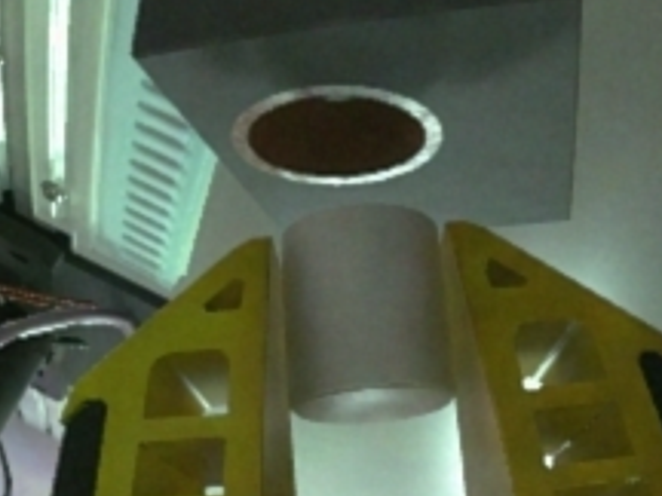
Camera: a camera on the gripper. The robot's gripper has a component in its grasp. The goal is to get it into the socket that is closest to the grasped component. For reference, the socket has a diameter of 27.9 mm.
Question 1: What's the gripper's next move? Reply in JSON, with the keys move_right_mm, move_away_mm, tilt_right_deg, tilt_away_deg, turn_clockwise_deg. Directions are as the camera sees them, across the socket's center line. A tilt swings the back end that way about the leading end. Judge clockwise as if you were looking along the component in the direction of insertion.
{"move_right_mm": -3.4, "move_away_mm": -3.3, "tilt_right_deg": -3, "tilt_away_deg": 4, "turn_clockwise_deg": 0}

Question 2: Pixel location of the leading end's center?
(359, 239)

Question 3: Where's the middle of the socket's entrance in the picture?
(336, 140)

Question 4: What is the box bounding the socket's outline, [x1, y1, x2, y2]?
[246, 94, 426, 178]

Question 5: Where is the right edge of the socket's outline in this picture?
(426, 140)

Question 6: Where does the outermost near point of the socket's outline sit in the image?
(335, 94)

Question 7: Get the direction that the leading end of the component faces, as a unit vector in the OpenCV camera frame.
[-0.09, -0.91, 0.40]

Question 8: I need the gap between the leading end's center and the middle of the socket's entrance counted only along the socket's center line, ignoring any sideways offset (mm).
15.2 mm

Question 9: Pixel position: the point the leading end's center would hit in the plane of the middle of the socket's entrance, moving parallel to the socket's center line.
(358, 149)

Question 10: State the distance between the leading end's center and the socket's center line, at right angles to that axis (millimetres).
4.7 mm
